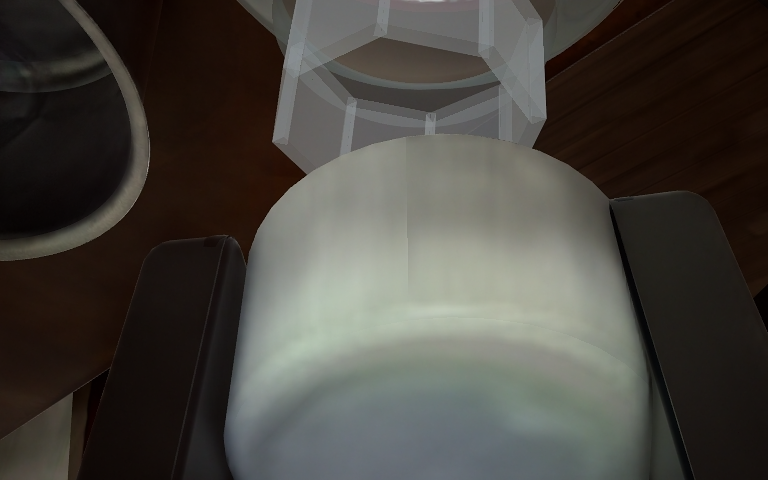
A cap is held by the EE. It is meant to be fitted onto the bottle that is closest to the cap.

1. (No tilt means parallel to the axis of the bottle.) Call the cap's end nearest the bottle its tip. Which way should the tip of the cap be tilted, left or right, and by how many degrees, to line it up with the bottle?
Right, 3 degrees

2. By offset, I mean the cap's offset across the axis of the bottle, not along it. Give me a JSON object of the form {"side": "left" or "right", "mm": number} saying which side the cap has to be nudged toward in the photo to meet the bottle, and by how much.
{"side": "left", "mm": 4}

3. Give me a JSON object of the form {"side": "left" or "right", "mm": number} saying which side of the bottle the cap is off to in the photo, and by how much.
{"side": "right", "mm": 4}

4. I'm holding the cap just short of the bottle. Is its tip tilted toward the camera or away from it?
Away from the camera.
